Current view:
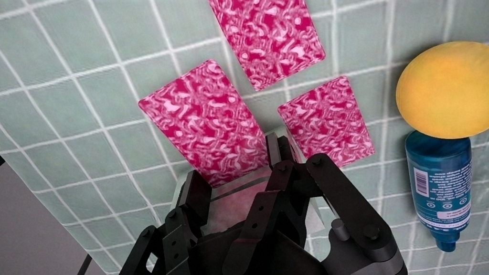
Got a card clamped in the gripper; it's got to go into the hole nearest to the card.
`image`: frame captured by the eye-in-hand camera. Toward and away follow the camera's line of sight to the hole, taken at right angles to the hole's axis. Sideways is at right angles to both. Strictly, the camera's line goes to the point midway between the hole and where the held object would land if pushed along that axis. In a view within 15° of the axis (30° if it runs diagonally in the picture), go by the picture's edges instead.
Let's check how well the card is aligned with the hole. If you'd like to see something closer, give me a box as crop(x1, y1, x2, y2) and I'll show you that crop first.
crop(130, 35, 370, 275)
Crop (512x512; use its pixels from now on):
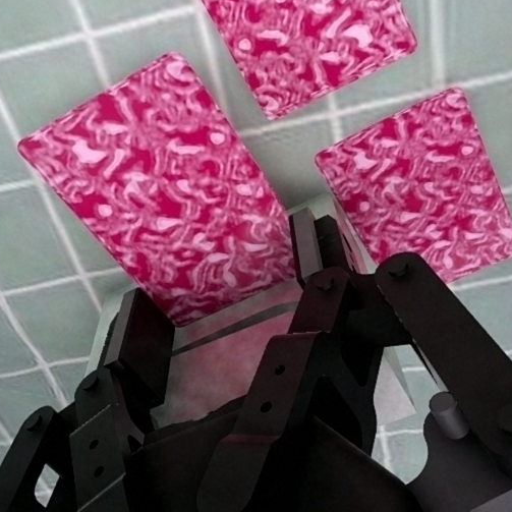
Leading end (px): [247, 299]
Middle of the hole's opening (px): [218, 333]
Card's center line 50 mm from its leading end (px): [168, 195]
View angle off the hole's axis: 53°
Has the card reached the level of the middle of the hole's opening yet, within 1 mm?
Yes
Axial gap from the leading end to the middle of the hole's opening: 0.3 mm
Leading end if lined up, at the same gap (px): [218, 332]
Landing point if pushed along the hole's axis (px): [247, 299]
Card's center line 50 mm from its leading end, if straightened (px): [170, 190]
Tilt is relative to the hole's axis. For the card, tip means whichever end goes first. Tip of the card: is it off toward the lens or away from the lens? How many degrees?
Away from the lens, 2°
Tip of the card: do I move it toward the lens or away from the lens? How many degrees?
Toward the lens, 2°
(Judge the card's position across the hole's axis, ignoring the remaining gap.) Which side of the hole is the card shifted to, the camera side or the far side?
The far side, 5.2 mm.
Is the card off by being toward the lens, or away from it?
Away from the lens, 5.2 mm.
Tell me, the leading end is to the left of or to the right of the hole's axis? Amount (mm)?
Right, 14.8 mm
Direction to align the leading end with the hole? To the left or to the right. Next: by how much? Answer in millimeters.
Left, 14.8 mm
